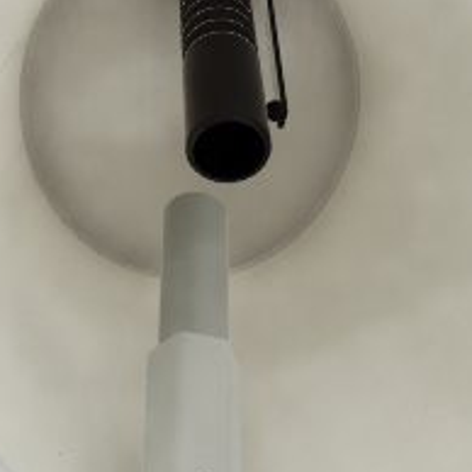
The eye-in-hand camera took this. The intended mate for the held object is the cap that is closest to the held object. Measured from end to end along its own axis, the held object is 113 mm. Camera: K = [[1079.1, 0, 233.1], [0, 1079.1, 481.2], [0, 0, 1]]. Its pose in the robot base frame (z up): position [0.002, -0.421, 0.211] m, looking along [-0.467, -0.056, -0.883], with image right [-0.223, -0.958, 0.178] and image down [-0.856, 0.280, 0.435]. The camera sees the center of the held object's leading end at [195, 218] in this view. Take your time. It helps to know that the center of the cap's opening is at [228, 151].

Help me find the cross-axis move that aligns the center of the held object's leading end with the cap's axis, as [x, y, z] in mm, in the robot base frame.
[0.2, -5.4, 1.4]
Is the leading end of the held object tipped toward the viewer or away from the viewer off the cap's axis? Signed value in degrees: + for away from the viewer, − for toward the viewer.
4
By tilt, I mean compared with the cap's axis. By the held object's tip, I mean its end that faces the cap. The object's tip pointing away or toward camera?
away
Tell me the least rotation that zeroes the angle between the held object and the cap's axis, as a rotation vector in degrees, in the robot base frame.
[2, -4, 2]
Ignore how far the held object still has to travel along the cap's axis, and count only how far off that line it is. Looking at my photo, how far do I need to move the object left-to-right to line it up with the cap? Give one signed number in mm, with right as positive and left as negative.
+5.4 mm
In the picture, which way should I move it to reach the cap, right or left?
right
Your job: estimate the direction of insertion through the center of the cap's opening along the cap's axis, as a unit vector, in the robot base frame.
[0.49, -0.20, -0.85]
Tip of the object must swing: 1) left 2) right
1
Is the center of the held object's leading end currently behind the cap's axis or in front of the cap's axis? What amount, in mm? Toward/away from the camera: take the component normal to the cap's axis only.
1.2 mm behind
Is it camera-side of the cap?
No.
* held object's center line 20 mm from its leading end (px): [193, 323]
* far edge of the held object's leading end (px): [197, 243]
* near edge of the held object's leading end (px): [192, 191]
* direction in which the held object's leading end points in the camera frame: [-0.01, -0.81, 0.59]
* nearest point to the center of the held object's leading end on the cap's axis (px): [234, 208]
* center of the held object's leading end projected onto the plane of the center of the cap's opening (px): [191, 160]
